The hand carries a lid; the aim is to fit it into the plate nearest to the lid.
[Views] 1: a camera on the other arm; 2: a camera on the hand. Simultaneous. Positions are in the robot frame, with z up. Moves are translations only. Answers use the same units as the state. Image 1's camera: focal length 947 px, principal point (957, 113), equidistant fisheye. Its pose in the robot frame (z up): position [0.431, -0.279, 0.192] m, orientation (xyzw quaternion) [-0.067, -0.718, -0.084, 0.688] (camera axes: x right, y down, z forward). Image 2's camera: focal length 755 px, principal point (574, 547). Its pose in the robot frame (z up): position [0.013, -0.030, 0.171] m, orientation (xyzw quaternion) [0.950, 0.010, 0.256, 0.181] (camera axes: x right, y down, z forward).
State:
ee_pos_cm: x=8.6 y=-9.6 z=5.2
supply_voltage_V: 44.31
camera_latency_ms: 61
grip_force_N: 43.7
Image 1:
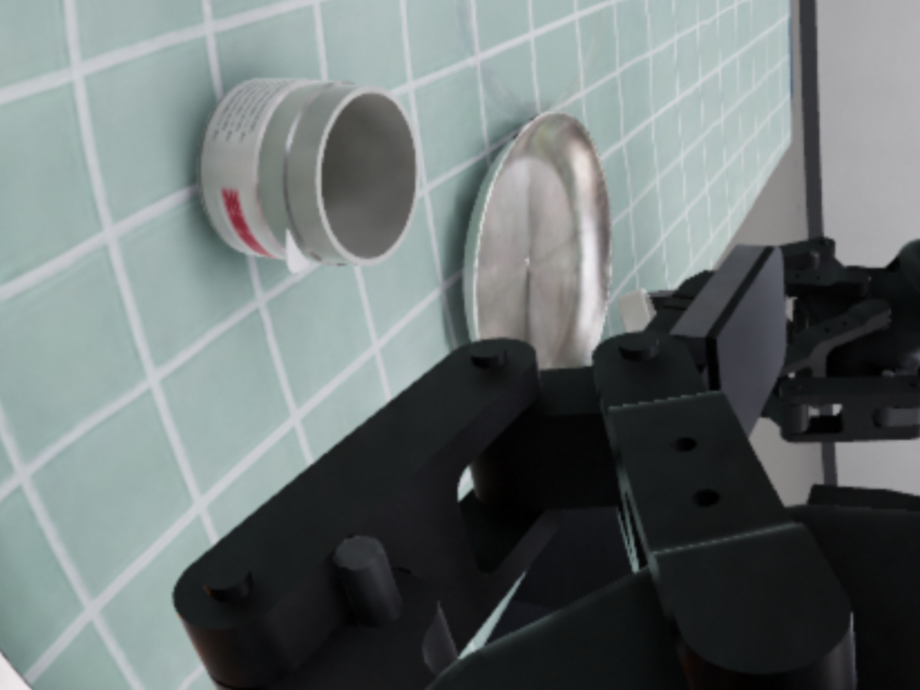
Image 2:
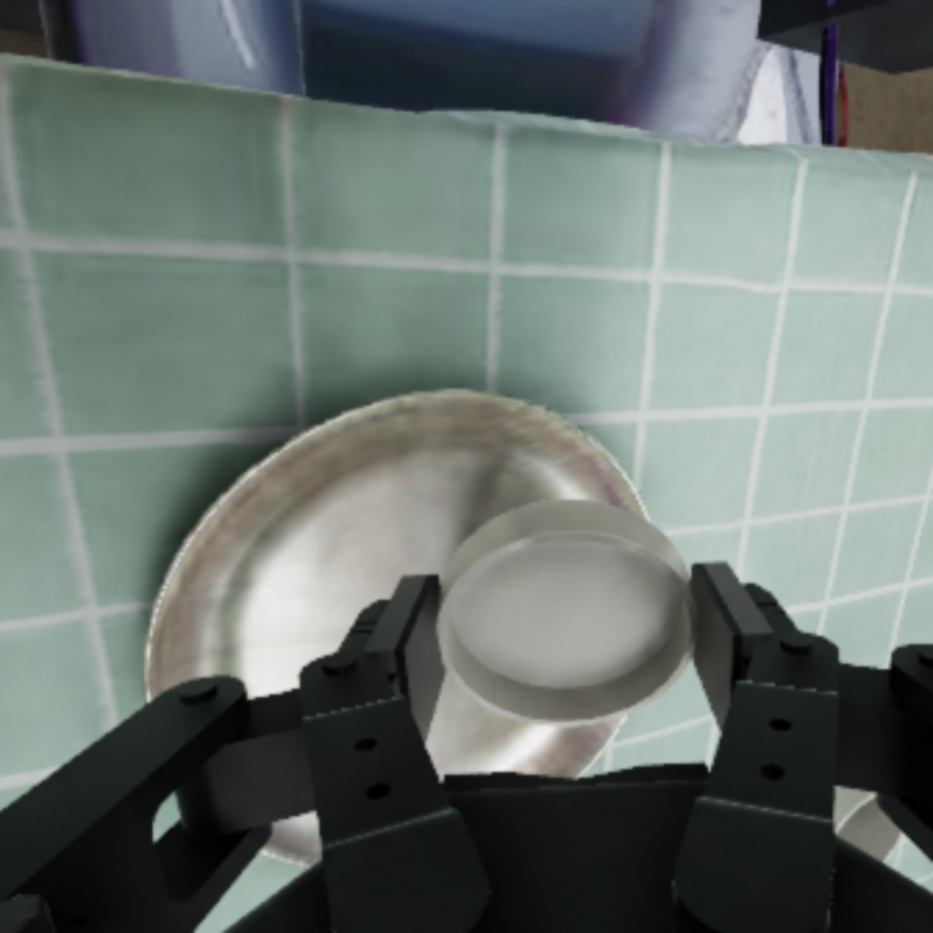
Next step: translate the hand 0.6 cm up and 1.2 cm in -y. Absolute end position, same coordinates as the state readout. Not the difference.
x=8.6 y=-10.8 z=5.8
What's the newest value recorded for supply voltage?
44.31 V
